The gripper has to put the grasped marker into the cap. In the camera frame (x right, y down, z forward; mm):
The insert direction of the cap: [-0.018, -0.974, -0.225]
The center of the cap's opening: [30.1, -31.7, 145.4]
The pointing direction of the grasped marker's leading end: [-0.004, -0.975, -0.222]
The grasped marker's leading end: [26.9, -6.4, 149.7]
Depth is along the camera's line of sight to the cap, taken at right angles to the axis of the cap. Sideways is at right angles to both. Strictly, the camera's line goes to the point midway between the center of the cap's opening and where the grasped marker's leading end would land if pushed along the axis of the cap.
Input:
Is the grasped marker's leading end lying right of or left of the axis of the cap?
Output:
Left
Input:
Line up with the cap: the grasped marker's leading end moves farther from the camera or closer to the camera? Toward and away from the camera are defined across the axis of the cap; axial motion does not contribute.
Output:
Farther
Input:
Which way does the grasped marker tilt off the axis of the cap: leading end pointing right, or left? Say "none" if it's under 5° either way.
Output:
none
